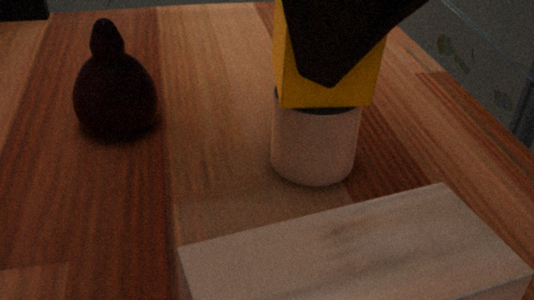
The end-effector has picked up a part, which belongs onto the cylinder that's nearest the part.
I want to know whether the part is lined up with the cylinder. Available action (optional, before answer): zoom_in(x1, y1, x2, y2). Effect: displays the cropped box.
zoom_in(220, 0, 400, 180)
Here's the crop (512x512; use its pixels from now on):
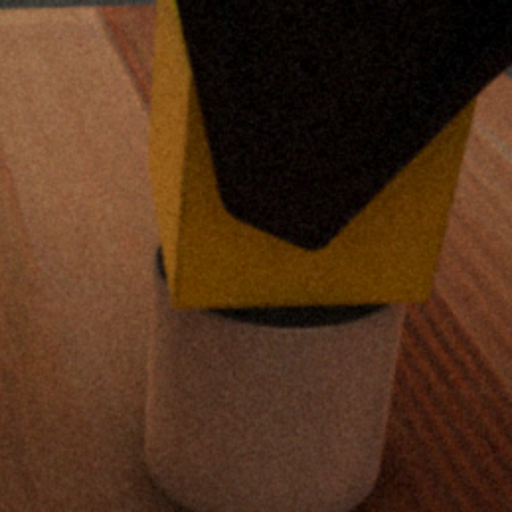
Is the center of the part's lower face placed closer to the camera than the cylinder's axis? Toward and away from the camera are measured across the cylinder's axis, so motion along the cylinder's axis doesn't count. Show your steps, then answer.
Lower end at (281, 232), cylinder at (280, 261)
Gap along the axis ≈ 2.6 mm
Pushed straight on, it lands at (279, 251)
Its miss has a component of 9.4 px farther from the camera
Scale that way ≈ 4.07 px/mm
Offset = 9.4 / 4.07 = 2.3 mm
So: no
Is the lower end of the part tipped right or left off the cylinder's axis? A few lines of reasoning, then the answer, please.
Lower end at (281, 232)
10 mm back along its center line: (291, 162)
If it were straight, that would be at (288, 155)
The difference has a component of 3.1 px right
At about 8.76 px/mm, that's 3.1 / 8.76 = 0.4 mm
Its top leans asin(0.4 / 10) = 2° that way, so its lower end points left
So: left
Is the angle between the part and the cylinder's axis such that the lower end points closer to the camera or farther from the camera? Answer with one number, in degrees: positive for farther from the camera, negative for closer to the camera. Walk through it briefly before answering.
Lower end at (281, 232)
10 mm back along its center line: (291, 162)
If it were straight, that would be at (288, 155)
The difference has a component of 5.6 px closer to the camera
At about 3.76 px/mm, that's 5.6 / 3.76 = 1.5 mm
Its top leans asin(1.5 / 10) = 9° that way, so its lower end points farther from the camera
So: 9
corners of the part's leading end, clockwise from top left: (146, 166), (376, 161), (430, 306), (172, 313)
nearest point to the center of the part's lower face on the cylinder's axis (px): (282, 242)
